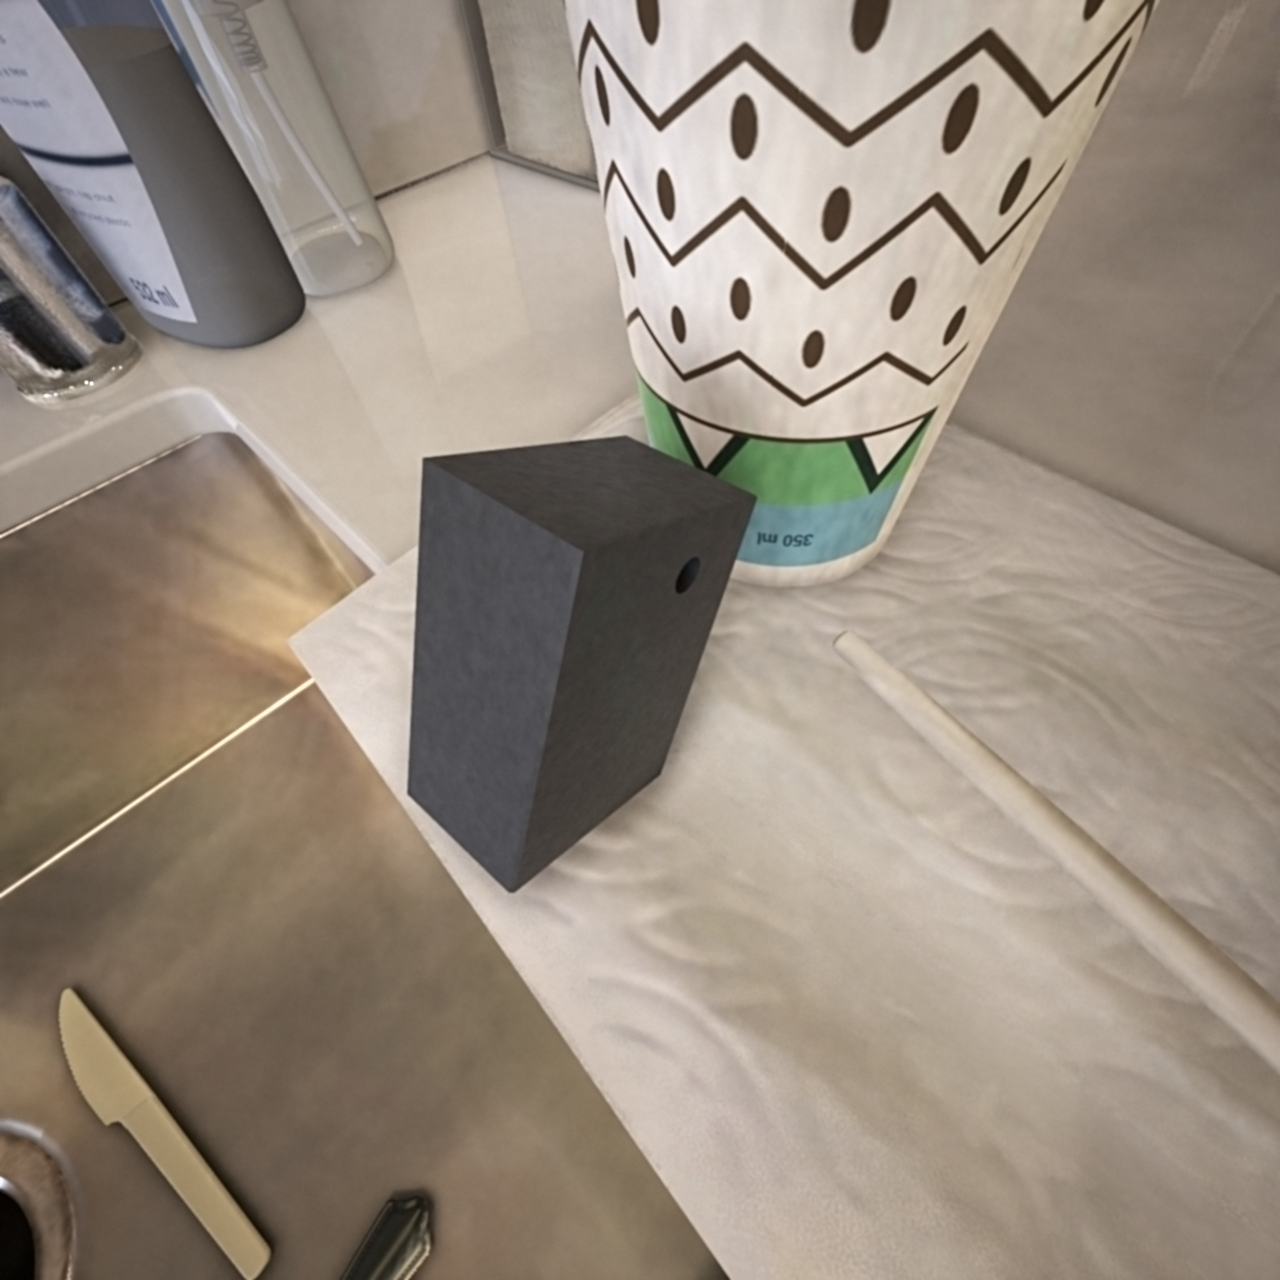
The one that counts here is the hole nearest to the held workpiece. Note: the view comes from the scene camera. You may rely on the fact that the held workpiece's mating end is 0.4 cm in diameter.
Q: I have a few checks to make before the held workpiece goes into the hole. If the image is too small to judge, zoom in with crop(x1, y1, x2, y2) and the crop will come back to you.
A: crop(620, 410, 1070, 860)
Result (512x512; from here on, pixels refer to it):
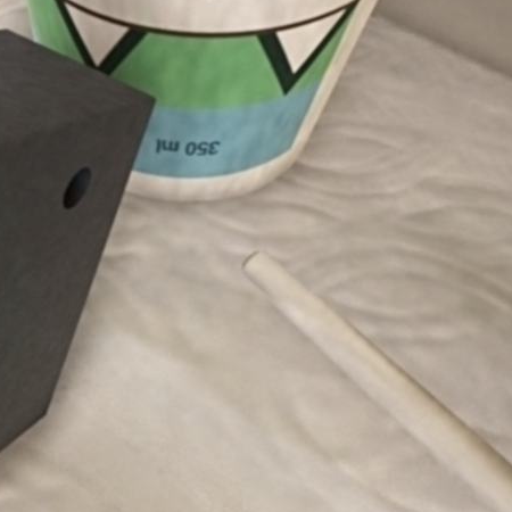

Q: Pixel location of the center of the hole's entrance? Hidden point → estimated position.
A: (77, 188)

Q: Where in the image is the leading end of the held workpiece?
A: (249, 258)

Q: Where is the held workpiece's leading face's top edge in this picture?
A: (261, 247)

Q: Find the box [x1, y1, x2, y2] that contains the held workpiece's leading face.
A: [237, 246, 261, 270]

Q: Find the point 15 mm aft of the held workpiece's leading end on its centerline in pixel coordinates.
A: (358, 357)

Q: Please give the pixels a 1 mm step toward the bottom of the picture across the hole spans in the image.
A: 8.0

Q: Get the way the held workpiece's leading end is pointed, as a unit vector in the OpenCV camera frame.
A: [-0.62, -0.68, 0.40]

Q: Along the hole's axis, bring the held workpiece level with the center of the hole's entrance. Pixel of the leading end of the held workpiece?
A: (85, 170)

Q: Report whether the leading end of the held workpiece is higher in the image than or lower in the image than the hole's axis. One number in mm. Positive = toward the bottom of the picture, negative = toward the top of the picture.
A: -2.5

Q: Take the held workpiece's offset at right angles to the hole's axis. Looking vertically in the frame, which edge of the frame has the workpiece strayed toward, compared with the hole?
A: The top edge

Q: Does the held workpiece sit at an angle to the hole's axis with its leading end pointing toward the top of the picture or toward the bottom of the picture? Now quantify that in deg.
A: 14 deg up

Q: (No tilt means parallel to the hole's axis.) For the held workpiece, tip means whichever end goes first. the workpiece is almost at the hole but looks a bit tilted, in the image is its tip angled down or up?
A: its tip is angled up.

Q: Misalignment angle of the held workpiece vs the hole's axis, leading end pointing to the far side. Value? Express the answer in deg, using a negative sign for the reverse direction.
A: 2

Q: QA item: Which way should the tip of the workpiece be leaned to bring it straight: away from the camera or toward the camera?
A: The tip should be leaned 2° toward the camera.

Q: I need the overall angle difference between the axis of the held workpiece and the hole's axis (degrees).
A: 14
